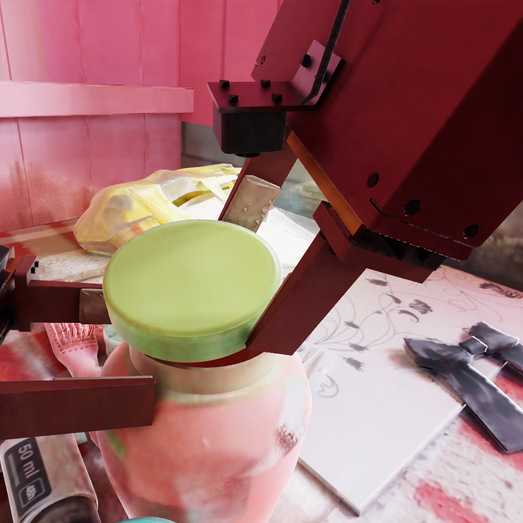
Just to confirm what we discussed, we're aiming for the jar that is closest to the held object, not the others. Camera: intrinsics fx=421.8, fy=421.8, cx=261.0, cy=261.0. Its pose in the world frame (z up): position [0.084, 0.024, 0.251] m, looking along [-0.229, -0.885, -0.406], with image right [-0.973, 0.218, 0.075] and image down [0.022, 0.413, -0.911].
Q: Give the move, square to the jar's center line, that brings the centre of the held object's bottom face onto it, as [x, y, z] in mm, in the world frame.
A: [-5.7, 0.7, 0.0]

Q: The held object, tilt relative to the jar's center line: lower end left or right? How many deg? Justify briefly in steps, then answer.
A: Lower end at [196, 292]
10 mm back along its center line: [195, 277]
If it were straight, that would be at [196, 274]
The difference has a component of 1.4 px left
At about 2.08 px/mm, that's 1.4 / 2.08 = 0.7 mm
Its rear end leans asin(0.7 / 10) = 4° that way, so its lower end points right
Answer: right, 4 degrees

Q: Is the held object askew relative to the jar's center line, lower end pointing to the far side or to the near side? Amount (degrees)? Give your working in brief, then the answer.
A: Lower end at [196, 292]
10 mm back along its center line: [195, 277]
If it were straight, that would be at [196, 274]
The difference has a component of 2.5 px to the near side
At about 0.92 px/mm, that's 2.5 / 0.92 = 2.7 mm
Its rear end leans asin(2.7 / 10) = 16° that way, so its lower end points to the far side
Answer: far side, 16 degrees

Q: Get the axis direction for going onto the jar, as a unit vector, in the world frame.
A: [0.00, 0.00, -1.00]

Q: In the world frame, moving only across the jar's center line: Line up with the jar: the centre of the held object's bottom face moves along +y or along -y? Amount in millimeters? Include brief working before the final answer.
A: Move right ≈ 5.7 mm, along [-0.99, 0.10, 0.00]
Move to the far side ≈ -0.1 mm, along [-0.10, -0.99, 0.00]
y: 5.7 × 0.1 + -0.1 × -0.99 = 0.7 mm
Answer: +y, 0.7 mm

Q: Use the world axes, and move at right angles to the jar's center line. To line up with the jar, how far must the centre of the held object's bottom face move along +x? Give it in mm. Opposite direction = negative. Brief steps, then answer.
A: Move right ≈ 5.7 mm, along [-0.99, 0.10, 0.00]
Move to the far side ≈ -0.1 mm, along [-0.10, -0.99, 0.00]
x: 5.7 × -0.99 + -0.1 × -0.1 = -5.6 mm
Answer: -5.6

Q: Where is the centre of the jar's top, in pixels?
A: [207, 321]

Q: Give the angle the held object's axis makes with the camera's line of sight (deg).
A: 46 degrees

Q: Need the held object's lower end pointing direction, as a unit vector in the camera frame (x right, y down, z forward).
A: [-0.04, 0.76, 0.65]

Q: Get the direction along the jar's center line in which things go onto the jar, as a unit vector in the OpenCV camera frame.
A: [-0.08, 0.91, 0.41]

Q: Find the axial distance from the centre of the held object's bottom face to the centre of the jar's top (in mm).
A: 16.9 mm

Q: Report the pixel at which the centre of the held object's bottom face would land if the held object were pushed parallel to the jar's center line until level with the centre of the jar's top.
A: [196, 321]
